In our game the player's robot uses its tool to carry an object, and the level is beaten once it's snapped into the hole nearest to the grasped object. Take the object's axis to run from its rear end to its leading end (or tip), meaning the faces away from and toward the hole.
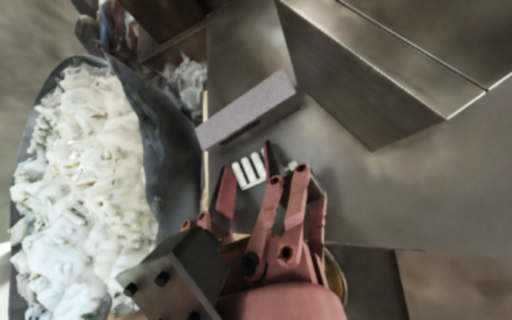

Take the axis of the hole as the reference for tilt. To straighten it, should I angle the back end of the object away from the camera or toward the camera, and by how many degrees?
Toward the camera, 4 degrees
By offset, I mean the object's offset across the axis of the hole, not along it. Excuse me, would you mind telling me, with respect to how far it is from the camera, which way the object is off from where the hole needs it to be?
Too far from the camera
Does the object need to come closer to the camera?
Yes.
